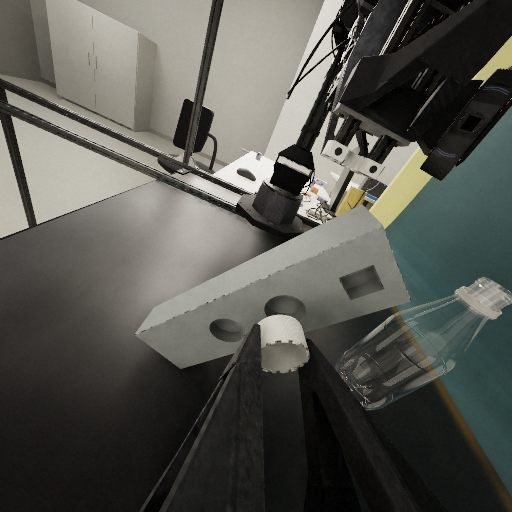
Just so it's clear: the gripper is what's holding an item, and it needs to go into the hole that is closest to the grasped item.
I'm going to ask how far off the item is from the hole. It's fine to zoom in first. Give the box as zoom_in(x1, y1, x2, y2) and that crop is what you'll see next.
zoom_in(220, 230, 380, 390)
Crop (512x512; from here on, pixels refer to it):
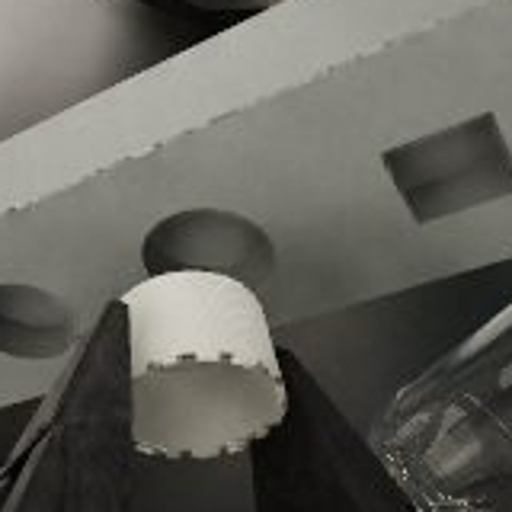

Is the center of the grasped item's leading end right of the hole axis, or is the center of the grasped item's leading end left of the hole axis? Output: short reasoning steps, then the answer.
Leading end at [184, 320], hole at [207, 257]
Gap along the axis ≈ 25.6 mm
Pushed straight in, it lands at [187, 225]
Its miss has a component of 20.3 px left
Scale that way ≈ 4.38 px/mm
Offset = 20.3 / 4.38 = 4.6 mm
Answer: left

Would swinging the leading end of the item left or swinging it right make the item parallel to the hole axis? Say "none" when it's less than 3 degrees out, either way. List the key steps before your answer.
Leading end at [184, 320]
10 mm back along its center line: [191, 367]
If it were straight, that would be at [183, 367]
The difference has a component of 8.3 px right
At about 5.58 px/mm, that's 8.3 / 5.58 = 1.5 mm
Its rear end leans asin(1.5 / 10) = 9° that way, so its leading end points left
Answer: right

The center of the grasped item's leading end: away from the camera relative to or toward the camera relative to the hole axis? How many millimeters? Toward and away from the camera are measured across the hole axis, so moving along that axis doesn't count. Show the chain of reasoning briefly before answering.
Leading end at [184, 320], hole at [207, 257]
Gap along the axis ≈ 25.6 mm
Pushed straight in, it lands at [187, 225]
Its miss has a component of 31.2 px toward the camera
Scale that way ≈ 3.11 px/mm
Offset = 31.2 / 3.11 = 10.0 mm
Answer: 10.0 mm toward

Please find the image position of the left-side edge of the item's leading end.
[108, 325]

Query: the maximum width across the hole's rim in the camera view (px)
133

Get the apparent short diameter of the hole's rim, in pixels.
92

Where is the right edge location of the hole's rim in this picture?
[275, 261]

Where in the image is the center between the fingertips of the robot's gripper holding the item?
[193, 329]

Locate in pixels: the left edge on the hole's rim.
[141, 254]

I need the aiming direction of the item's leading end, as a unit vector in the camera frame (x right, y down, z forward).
[-0.03, -0.53, 0.85]

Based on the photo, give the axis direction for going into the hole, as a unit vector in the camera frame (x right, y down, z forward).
[0.12, -0.53, 0.84]

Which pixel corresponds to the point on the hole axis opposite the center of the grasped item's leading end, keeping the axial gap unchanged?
[208, 354]
